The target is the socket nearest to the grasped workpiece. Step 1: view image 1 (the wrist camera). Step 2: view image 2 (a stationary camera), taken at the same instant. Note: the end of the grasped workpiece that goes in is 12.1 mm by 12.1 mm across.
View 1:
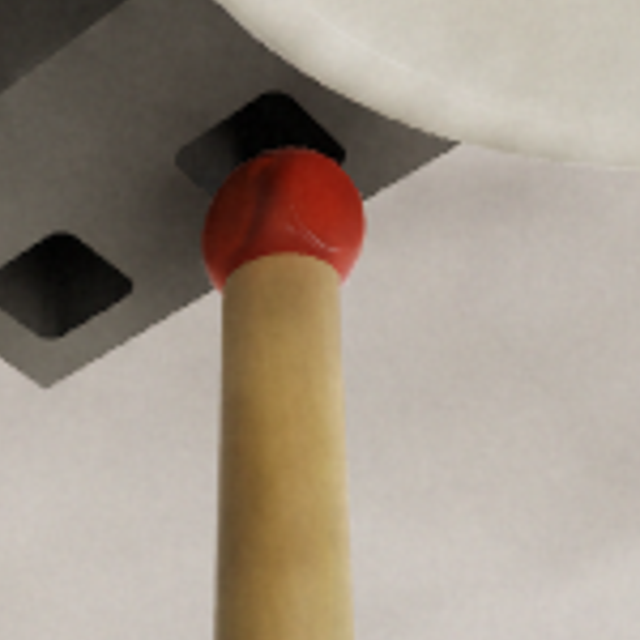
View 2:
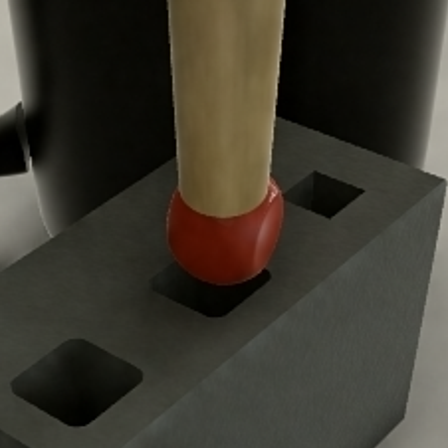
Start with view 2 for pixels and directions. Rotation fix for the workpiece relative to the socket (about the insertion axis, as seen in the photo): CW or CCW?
CW

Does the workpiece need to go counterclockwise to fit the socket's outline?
No

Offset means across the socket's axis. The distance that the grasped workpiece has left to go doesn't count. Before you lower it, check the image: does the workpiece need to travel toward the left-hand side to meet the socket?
Yes

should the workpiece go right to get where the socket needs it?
no

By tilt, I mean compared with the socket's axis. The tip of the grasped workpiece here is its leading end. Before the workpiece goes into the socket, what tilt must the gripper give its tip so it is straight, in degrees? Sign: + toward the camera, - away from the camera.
+9°
